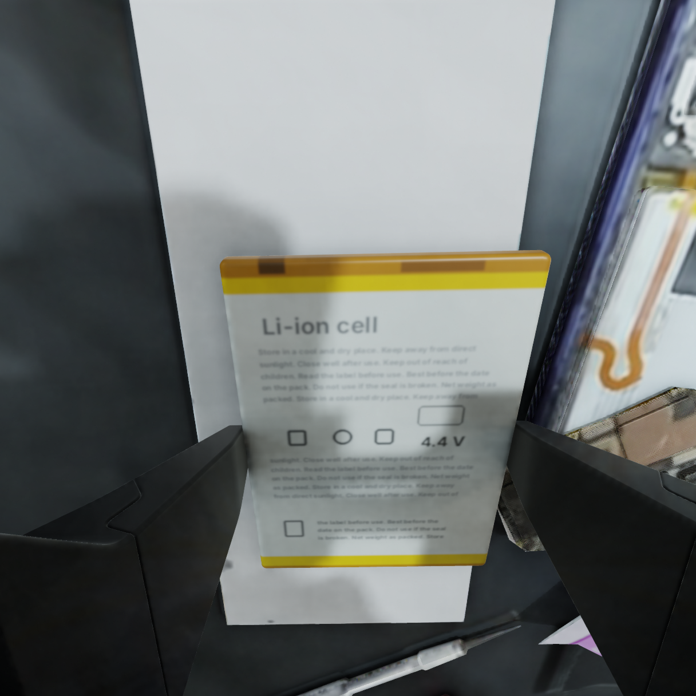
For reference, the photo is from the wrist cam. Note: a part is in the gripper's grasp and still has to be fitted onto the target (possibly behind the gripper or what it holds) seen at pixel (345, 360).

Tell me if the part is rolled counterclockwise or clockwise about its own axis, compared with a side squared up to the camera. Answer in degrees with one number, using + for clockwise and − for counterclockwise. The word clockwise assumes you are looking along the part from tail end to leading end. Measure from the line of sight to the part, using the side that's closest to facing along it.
8
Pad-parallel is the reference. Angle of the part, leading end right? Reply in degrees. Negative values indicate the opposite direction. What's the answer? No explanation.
0
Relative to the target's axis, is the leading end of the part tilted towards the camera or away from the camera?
towards
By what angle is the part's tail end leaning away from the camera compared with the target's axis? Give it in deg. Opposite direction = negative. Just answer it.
5
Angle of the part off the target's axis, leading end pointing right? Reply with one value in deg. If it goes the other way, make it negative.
1
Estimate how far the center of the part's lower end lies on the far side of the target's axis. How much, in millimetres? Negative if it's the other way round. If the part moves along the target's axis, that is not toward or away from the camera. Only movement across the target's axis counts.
9.7
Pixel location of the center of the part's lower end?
[376, 433]
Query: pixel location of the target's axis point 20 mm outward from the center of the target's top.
[348, 390]
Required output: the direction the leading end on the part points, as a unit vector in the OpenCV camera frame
[0.00, -0.47, 0.88]
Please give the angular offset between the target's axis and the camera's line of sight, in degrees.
22°
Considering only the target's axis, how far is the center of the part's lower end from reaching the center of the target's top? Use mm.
26.6 mm
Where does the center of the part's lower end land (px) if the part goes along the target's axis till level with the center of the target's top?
[367, 387]
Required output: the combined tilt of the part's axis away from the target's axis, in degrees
5°
